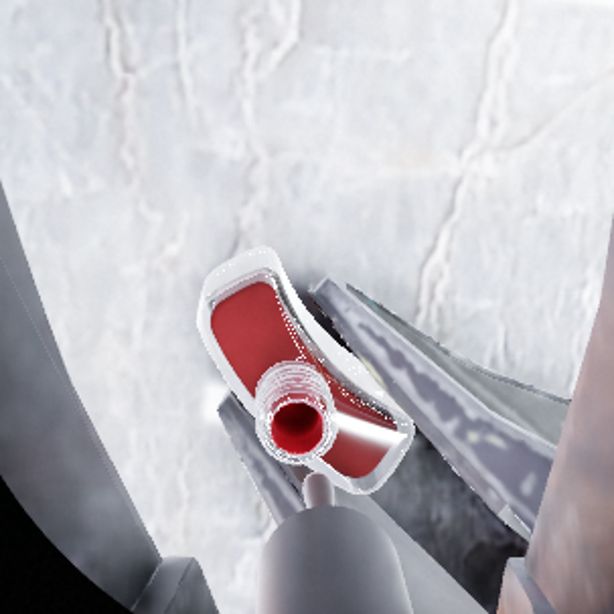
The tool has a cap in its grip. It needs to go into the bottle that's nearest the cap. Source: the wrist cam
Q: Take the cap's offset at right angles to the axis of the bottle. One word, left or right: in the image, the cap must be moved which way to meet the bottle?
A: left

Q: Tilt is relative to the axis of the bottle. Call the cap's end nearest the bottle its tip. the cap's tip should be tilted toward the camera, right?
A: yes

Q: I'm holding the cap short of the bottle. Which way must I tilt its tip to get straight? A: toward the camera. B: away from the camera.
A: A

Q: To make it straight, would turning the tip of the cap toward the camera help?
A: Yes

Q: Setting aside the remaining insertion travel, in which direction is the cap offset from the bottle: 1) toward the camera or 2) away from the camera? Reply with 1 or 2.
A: 2
